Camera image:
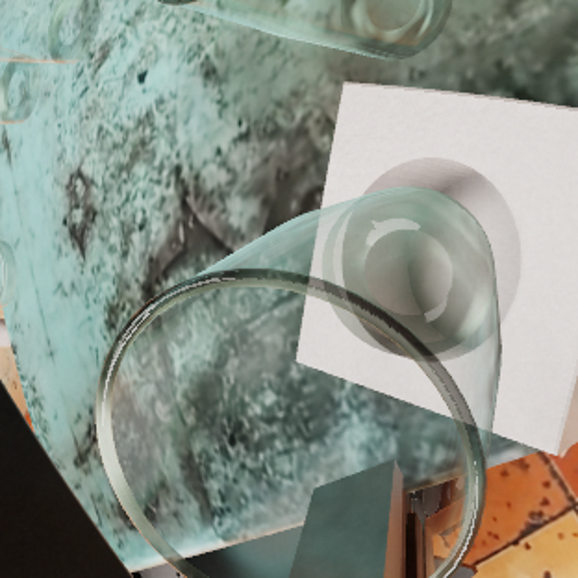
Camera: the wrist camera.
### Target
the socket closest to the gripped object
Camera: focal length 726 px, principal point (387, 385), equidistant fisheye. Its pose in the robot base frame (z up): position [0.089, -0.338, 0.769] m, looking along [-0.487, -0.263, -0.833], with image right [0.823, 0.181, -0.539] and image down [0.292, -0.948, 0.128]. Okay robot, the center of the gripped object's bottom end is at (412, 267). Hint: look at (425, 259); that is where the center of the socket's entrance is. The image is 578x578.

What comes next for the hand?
Tilt the gripped object's rear end 16° toward the top of the picture and 20° further from the camera, pivoting on its leading end. Move the gripped object 2.2 mm toward the top of the picture and 2.0 mm further from the camera. Then guide it straight in.

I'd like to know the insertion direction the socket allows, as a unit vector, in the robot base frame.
[0.00, 0.00, -1.00]

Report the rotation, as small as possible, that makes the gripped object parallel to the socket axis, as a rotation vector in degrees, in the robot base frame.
[-12, -22, 0]

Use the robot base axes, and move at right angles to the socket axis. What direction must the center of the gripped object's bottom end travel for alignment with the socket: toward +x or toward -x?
-x

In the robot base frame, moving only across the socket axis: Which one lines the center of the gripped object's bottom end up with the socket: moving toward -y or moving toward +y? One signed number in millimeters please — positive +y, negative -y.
1.8
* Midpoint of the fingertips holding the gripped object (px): (373, 514)
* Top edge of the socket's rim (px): (428, 157)
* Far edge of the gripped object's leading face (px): (333, 272)
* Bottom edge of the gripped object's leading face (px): (413, 344)
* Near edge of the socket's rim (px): (521, 263)
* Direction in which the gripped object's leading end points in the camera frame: [0.22, -0.42, 0.88]
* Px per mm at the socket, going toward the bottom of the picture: 3.5
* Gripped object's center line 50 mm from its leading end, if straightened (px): (294, 265)
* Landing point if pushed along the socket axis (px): (431, 267)
